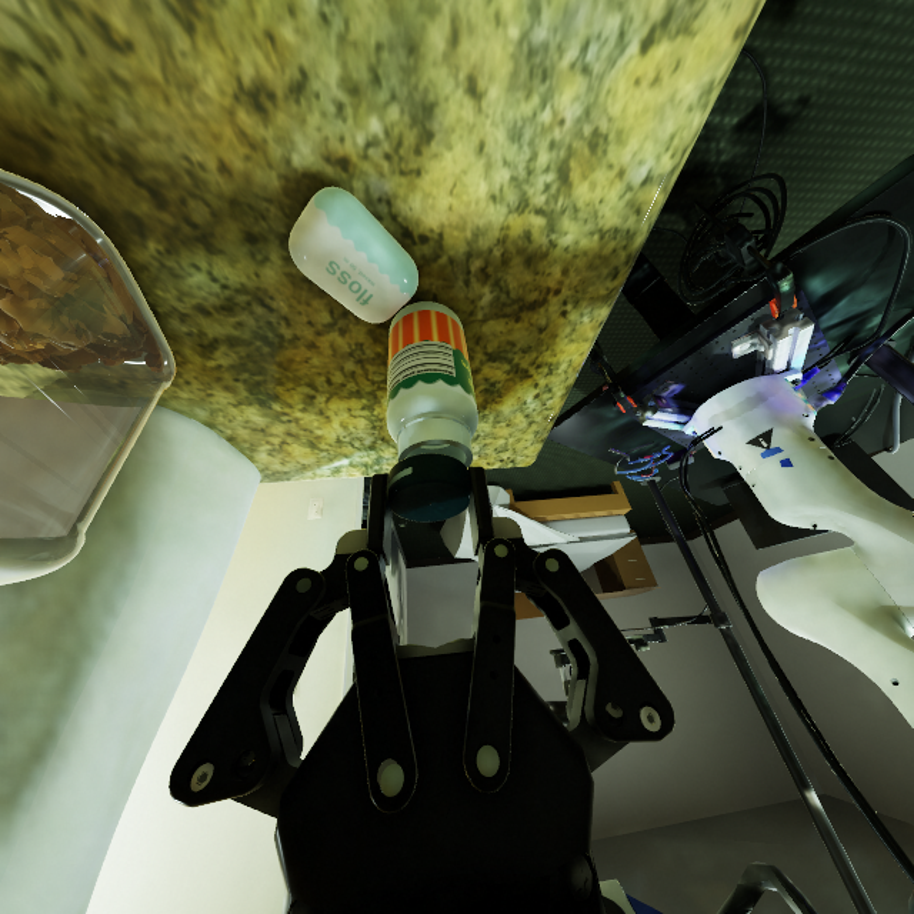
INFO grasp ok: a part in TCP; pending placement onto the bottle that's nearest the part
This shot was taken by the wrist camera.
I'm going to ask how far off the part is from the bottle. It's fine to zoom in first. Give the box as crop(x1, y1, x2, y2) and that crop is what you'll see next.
crop(340, 410, 510, 580)
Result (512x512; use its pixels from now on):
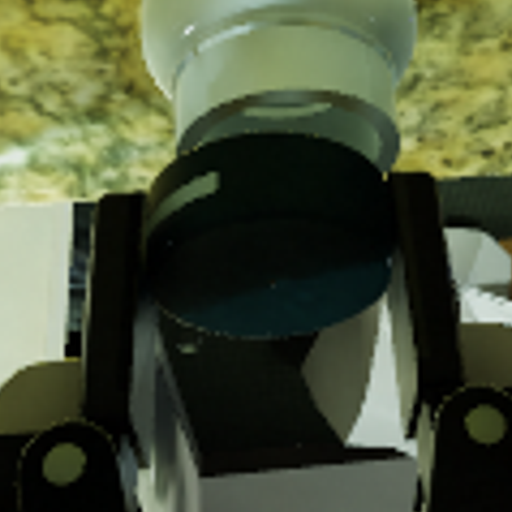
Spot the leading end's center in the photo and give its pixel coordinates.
[269, 206]
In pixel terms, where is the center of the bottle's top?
[289, 155]
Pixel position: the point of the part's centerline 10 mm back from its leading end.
[271, 258]
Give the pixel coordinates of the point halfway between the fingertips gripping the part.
[268, 205]
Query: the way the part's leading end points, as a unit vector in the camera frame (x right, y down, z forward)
[-0.09, -0.78, 0.62]
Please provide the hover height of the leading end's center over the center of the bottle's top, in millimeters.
8 mm
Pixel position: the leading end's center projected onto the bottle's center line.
[293, 198]
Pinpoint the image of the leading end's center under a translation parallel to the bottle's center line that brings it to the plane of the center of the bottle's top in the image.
[266, 164]
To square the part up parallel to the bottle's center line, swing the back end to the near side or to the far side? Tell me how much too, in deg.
Far side, 6 deg
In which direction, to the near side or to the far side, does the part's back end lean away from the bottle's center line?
Near side
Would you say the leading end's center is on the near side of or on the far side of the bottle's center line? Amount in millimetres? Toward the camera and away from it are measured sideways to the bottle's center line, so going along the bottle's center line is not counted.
Far side, 2 mm
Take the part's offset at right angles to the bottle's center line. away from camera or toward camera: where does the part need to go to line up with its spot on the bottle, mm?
toward camera, 2 mm
